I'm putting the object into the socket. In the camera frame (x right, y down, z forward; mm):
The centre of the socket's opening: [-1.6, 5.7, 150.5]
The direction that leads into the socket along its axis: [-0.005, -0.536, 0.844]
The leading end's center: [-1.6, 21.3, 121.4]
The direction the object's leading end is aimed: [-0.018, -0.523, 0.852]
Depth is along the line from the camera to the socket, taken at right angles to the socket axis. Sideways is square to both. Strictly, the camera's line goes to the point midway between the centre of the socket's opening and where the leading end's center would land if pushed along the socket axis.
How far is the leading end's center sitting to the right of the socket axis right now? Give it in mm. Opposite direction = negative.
0

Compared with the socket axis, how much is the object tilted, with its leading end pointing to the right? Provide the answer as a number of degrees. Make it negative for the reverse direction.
-1

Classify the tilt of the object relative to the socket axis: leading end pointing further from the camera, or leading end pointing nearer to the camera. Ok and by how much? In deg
Further, 1°

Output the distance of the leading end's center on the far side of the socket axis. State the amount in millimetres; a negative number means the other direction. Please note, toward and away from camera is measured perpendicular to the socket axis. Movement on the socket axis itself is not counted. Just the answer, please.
-2
